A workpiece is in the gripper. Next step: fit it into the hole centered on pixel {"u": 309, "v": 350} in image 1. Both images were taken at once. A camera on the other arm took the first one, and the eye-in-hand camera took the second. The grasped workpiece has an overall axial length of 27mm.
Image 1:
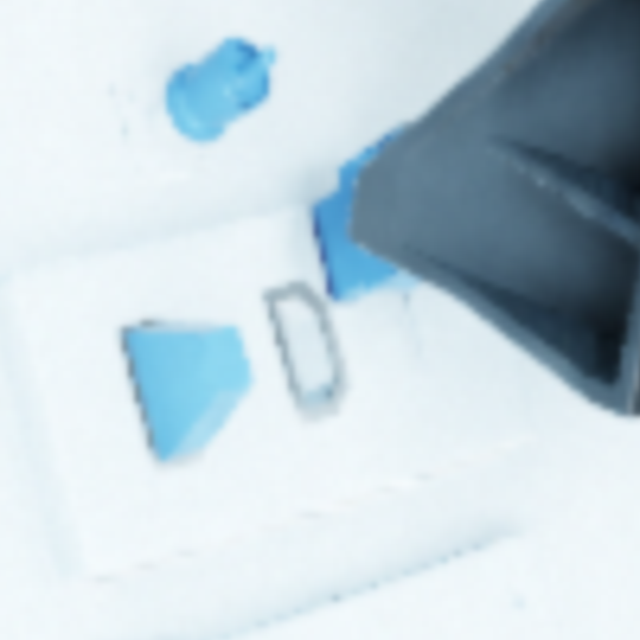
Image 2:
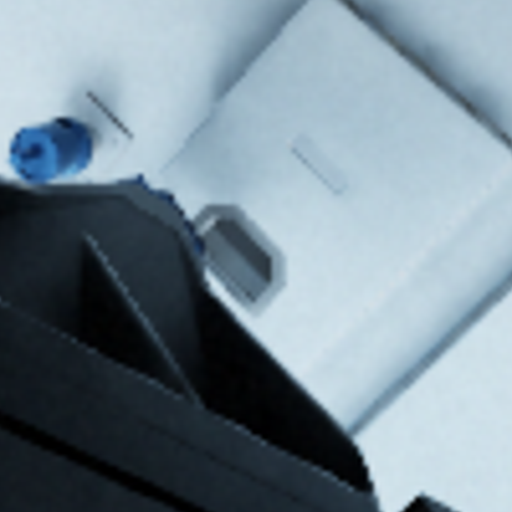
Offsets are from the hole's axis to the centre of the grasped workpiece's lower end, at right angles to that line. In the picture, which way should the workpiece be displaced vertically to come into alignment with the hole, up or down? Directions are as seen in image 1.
Down
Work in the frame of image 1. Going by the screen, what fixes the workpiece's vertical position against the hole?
Bring it lower
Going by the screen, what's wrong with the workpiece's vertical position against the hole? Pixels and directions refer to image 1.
It's high
